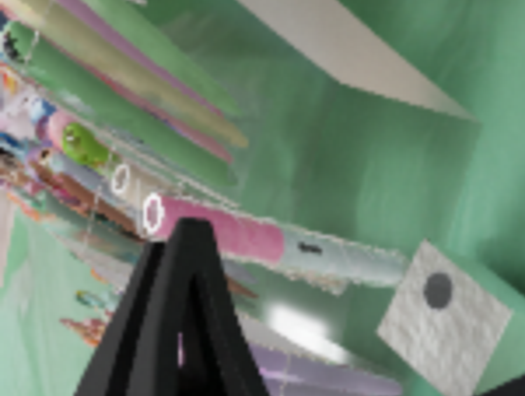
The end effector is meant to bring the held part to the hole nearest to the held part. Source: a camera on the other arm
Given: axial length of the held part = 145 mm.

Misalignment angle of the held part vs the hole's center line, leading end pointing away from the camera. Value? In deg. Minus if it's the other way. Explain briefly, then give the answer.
If it were straight, the held part would be seen about 40° from end-on
It's seen about 38° from end-on
Its rear end leans 40 - 38 = 2° nearer to the camera, so its leading end points further from the camera
=> 2
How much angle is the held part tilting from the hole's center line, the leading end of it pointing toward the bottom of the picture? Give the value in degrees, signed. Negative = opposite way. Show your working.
Leading end at (398, 270)
50 mm back along its center line: (324, 256)
If it were straight, that would be at (324, 239)
The difference has a component of 15.4 px toward the bottom of the picture
At about 2.68 px/mm, that's 15.4 / 2.68 = 5.7 mm
Its rear end leans asin(5.7 / 50) = 7° that way, so its leading end points toward the top of the picture
=> -7
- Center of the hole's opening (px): (438, 290)
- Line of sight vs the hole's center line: 37°
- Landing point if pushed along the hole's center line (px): (438, 286)
